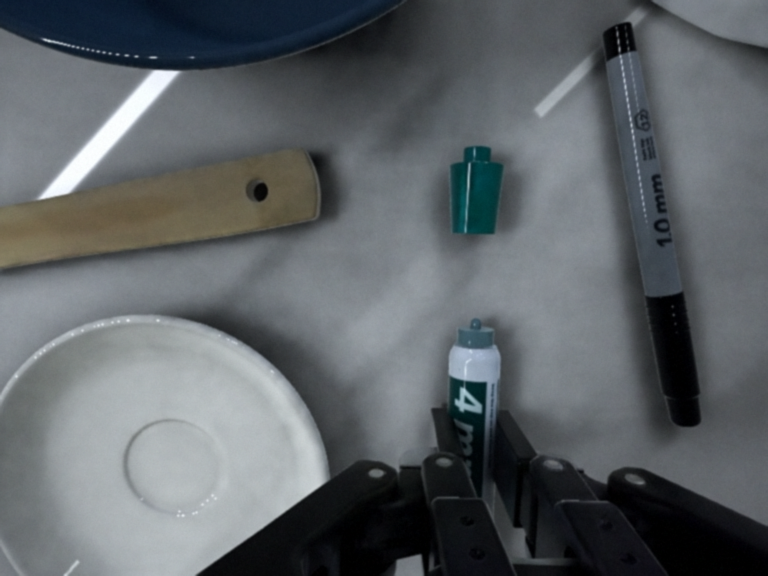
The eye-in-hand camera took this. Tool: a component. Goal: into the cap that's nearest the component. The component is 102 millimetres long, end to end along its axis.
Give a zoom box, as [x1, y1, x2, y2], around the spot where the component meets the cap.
[340, 160, 630, 450]
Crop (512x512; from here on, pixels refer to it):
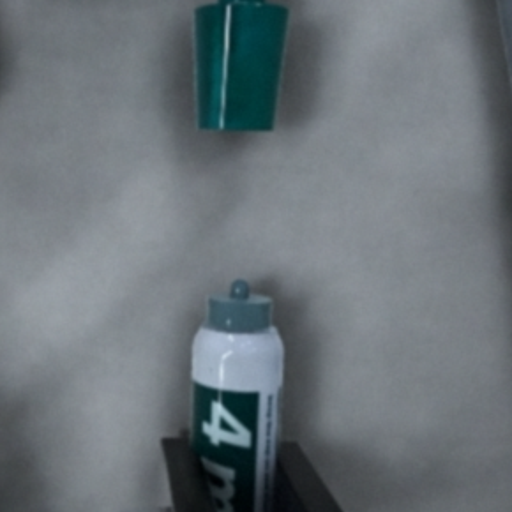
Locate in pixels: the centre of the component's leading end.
(240, 279)
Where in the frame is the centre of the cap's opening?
(235, 130)
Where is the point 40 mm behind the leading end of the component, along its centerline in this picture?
(232, 477)
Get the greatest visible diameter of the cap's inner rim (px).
70 px
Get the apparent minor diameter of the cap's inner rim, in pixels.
1 px
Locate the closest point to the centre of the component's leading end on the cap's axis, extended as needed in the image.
(227, 278)
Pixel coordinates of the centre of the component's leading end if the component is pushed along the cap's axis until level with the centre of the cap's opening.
(248, 130)
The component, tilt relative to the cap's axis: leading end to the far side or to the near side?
Far side
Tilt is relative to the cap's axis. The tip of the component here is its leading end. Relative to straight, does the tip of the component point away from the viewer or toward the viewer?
away
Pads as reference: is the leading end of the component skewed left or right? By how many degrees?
0°
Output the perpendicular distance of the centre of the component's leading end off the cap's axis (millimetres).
2 mm
